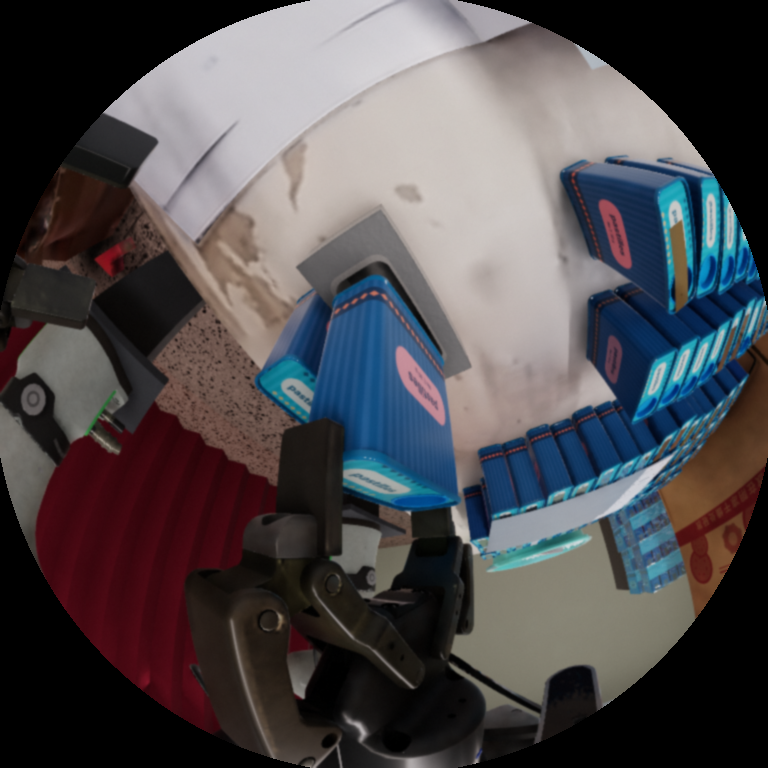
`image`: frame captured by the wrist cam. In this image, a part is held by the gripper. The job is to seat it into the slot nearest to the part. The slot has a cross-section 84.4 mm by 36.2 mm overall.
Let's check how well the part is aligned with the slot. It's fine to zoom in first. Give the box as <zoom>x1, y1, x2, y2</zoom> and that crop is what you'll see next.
<zoom>180, 170, 600, 590</zoom>
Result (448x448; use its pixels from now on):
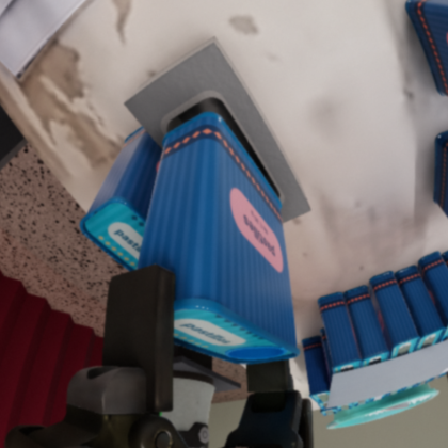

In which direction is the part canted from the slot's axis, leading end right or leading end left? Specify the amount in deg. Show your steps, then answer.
Leading end at (228, 175)
50 mm back along its center line: (229, 251)
If it were straight, that would be at (231, 239)
The difference has a component of 3.6 px left
At about 2.29 px/mm, that's 3.6 / 2.29 = 1.6 mm
Its back end leans asin(1.6 / 50) = 2° that way, so its leading end points right
Answer: 2° right

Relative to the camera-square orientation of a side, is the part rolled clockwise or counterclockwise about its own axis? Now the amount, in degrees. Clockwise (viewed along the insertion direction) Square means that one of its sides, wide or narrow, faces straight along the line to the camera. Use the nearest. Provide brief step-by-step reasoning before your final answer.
Across its leading end, its midline runs from (203, 186) to (255, 163)
Square to the camera, that would run from (197, 175) to (258, 175)
So it's rolled about 31° counterclockwise
Answer: 31° counterclockwise

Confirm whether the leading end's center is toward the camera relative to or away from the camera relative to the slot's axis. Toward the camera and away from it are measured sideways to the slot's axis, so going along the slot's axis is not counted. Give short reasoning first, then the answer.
Leading end at (228, 175), slot at (228, 165)
Gap along the axis ≈ 13.9 mm
Pushed straight in, it lands at (227, 162)
Its miss has a component of 2.2 px toward the camera
Scale that way ≈ 1.43 px/mm
Offset = 2.2 / 1.43 = 1.5 mm
Answer: toward

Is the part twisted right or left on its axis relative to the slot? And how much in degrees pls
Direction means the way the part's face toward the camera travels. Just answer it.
1° left

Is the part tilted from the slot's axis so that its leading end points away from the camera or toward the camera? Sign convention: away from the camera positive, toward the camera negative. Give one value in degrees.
-10

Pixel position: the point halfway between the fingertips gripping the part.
(219, 279)

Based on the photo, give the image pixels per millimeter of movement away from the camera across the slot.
1.4

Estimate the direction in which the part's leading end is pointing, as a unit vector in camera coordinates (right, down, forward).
[0.02, -0.80, 0.60]

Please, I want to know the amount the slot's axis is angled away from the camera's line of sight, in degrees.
30
